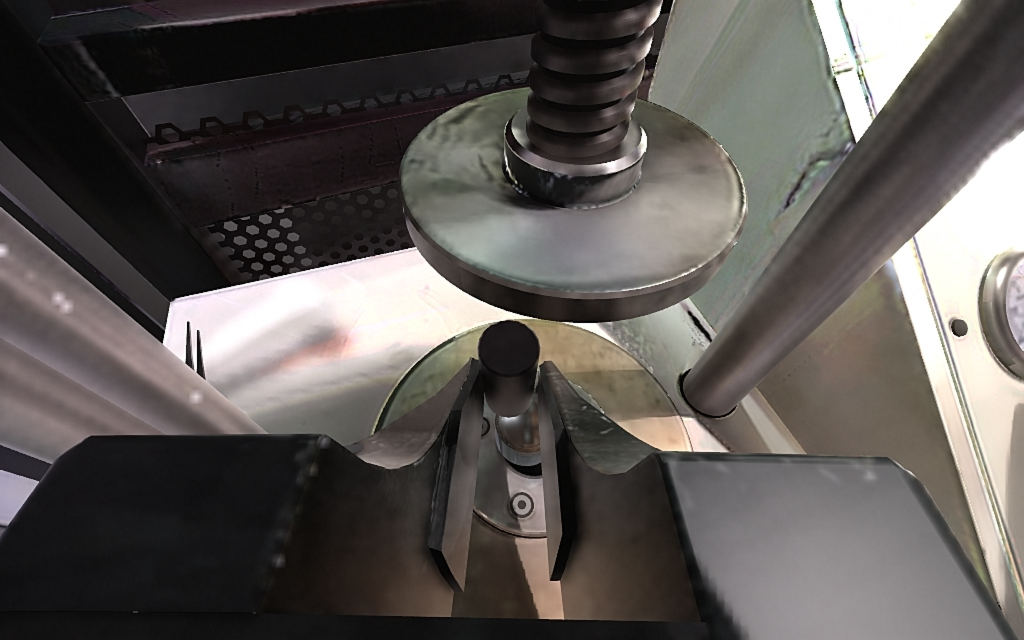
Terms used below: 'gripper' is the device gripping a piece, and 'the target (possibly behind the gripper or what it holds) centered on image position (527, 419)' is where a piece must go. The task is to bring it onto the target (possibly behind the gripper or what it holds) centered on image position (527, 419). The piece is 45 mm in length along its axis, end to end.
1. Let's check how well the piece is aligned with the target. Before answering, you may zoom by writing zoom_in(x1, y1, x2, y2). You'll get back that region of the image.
zoom_in(430, 250, 670, 490)
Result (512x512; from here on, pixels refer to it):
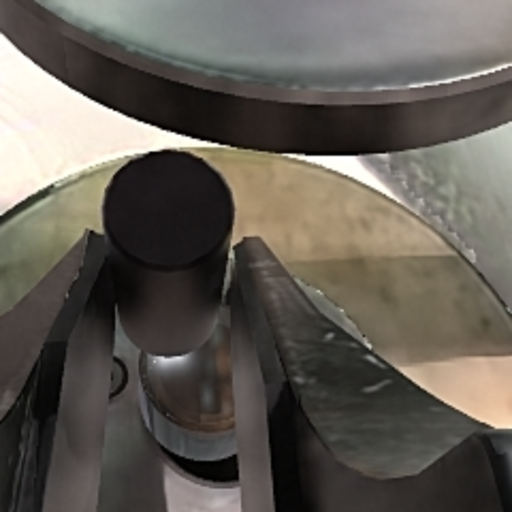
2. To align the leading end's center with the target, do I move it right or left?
right
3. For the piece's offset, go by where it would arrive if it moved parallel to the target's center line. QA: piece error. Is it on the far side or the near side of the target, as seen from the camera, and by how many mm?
Far side, 7.4 mm
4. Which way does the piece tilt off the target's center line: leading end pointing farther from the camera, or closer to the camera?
farther
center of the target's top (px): [207, 360]
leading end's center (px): [168, 308]
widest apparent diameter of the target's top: 138 px
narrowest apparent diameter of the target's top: 129 px
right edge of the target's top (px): [277, 365]
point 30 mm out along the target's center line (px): [217, 279]
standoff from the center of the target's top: 4.3 mm
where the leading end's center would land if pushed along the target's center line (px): [168, 319]
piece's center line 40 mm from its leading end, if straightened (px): [171, 180]
